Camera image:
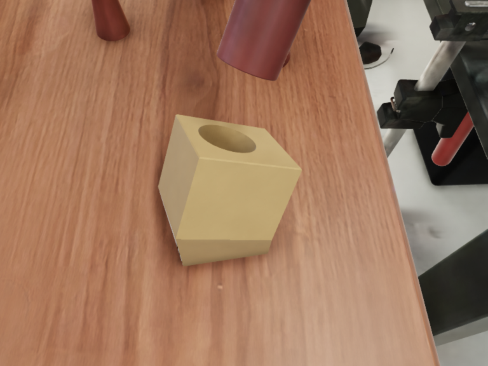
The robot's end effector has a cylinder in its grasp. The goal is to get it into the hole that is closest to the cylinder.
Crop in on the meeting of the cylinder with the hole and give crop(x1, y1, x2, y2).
crop(100, 0, 330, 230)
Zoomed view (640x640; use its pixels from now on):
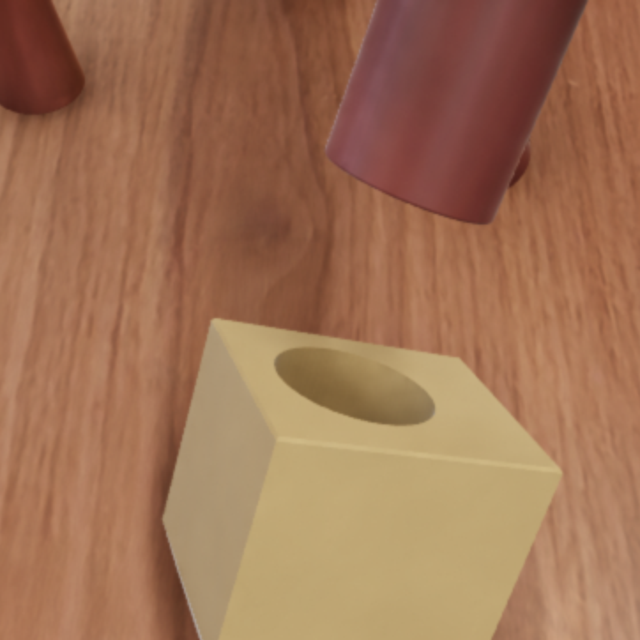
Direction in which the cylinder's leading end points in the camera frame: [-0.37, 0.83, 0.42]
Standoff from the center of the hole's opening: 34 mm
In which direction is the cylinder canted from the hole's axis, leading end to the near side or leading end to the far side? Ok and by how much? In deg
1 deg to the near side
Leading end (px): (409, 186)
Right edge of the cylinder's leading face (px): (492, 221)
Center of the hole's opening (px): (355, 384)
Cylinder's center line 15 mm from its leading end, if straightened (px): (441, 84)
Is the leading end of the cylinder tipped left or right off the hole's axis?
Left
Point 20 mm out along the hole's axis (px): (392, 271)
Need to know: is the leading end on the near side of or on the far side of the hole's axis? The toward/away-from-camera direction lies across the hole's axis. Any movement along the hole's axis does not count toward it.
Near side
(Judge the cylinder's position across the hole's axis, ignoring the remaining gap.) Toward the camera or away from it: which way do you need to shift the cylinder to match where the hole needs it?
Away
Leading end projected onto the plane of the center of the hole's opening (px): (345, 390)
